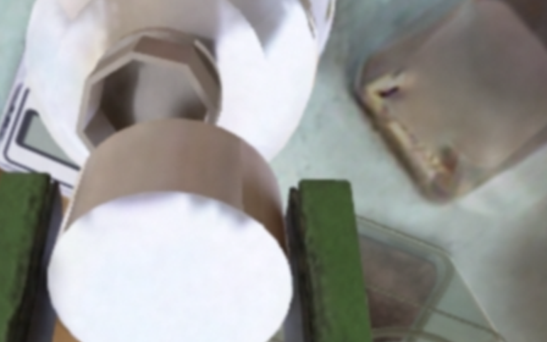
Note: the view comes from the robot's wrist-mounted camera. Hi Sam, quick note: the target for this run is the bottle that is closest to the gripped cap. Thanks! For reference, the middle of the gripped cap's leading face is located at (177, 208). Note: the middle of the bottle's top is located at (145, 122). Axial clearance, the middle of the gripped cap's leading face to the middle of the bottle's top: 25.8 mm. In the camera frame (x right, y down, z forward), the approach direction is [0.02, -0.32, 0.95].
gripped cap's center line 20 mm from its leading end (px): (169, 299)
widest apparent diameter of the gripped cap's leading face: 209 px
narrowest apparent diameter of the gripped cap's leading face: 167 px
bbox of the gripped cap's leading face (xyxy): [73, 117, 282, 286]
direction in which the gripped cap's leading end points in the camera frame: [0.02, -0.51, 0.86]
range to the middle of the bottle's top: 13.2 cm
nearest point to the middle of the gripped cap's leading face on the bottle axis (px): (126, 172)
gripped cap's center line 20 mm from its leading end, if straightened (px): (167, 273)
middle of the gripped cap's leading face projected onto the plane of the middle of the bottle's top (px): (187, 152)

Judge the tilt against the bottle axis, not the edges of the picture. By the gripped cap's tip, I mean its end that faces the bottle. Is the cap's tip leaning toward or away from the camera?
It's leaning toward the camera.

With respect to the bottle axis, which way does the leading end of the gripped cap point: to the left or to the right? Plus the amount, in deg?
left, 3 deg

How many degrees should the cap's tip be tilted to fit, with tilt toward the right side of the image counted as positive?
3°

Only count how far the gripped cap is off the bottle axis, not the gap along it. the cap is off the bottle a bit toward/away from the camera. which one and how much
away, 3.8 mm
